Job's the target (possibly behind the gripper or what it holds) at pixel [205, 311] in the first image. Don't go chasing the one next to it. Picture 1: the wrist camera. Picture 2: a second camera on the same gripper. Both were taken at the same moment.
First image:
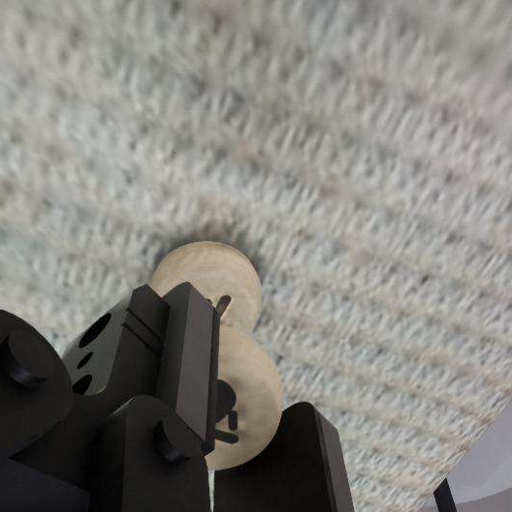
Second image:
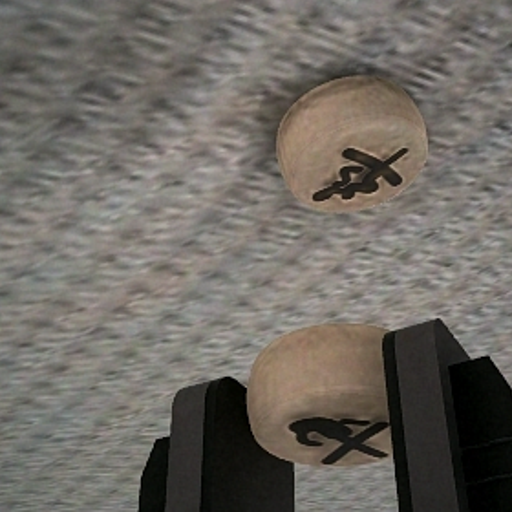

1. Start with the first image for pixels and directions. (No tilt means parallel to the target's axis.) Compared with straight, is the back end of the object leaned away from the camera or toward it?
Toward the camera
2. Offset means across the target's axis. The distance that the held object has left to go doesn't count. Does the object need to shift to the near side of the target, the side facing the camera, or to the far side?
far
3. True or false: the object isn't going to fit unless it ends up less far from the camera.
False
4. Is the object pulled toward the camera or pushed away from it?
pulled
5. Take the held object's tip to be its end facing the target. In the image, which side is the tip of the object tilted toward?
Right
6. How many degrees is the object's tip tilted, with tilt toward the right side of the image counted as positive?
2°
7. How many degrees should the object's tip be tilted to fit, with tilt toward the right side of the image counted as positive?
-2°
